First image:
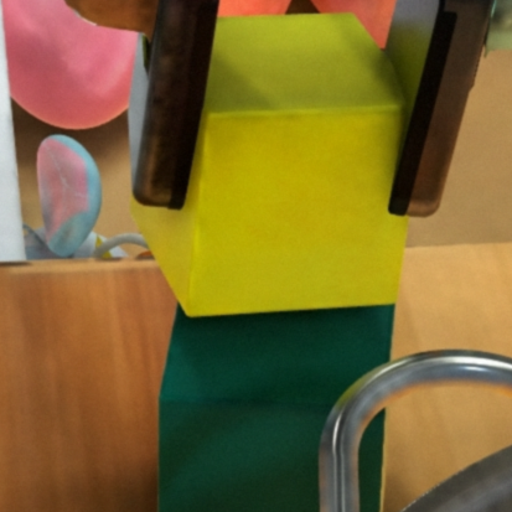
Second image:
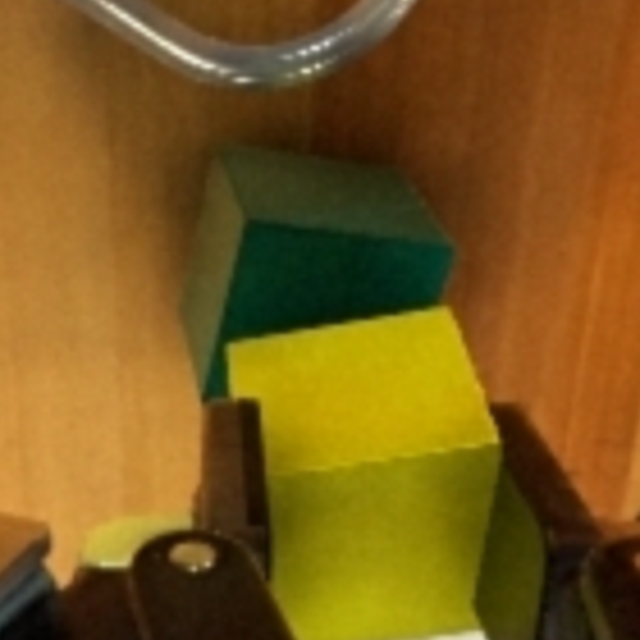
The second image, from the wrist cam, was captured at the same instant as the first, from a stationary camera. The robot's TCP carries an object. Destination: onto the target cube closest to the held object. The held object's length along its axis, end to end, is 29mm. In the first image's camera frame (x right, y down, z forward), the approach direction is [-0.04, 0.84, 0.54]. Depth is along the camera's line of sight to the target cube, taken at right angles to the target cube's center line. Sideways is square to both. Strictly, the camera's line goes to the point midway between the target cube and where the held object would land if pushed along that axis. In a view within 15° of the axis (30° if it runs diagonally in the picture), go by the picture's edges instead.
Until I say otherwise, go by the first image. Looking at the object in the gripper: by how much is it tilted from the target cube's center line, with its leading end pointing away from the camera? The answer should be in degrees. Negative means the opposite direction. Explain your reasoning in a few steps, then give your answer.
Leading end at (260, 259)
20 mm back along its center line: (276, 124)
If it were straight, that would be at (264, 128)
The difference has a component of 5.6 px further from the camera
At about 3.85 px/mm, that's 5.6 / 3.85 = 1.5 mm
Its back end leans asin(1.5 / 20) = 4° that way, so its leading end points nearer to the camera
Answer: -4
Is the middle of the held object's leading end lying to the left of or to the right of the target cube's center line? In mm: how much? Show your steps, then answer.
Leading end at (260, 259), target cube at (280, 340)
Gap along the axis ≈ 7.6 mm
Pushed straight on, it lands at (259, 306)
Its miss has a component of 22.0 px to the left
Scale that way ≈ 7.5 px/mm
Offset = 22.0 / 7.5 = 2.9 mm
Answer: 2.9 mm left
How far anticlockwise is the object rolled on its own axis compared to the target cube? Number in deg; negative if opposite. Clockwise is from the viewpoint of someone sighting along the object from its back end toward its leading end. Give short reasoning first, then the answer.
Across its leading end, its midline runs from (156, 265) to (363, 253)
Matched to the target cube, that would run from (153, 245) to (368, 273)
So it's rolled about 22° anticlockwise
Answer: 22
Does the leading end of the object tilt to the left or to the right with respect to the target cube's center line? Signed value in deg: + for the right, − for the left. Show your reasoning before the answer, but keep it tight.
Leading end at (260, 259)
20 mm back along its center line: (276, 124)
If it were straight, that would be at (264, 128)
The difference has a component of 12.1 px to the right
At about 7.71 px/mm, that's 12.1 / 7.71 = 1.6 mm
Its back end leans asin(1.6 / 20) = 5° that way, so its leading end points to the left
Answer: -5
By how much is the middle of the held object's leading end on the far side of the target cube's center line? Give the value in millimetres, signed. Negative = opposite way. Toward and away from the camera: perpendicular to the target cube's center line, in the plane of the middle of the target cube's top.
8.1
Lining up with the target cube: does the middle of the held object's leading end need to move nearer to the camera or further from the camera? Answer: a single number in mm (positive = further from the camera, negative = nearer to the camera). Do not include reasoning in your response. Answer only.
-8.1
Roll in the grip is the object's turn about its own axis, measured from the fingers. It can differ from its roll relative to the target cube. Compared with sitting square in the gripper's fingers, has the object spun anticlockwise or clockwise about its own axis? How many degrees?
12° anticlockwise
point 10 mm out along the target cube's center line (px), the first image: (282, 277)
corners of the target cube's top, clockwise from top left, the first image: (181, 273), (397, 288), (386, 412), (156, 397)
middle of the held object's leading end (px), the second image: (348, 411)
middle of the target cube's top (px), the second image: (326, 330)
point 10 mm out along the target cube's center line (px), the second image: (342, 367)
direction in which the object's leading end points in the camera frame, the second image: [0.02, -0.54, 0.84]
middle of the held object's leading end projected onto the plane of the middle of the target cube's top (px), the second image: (336, 382)
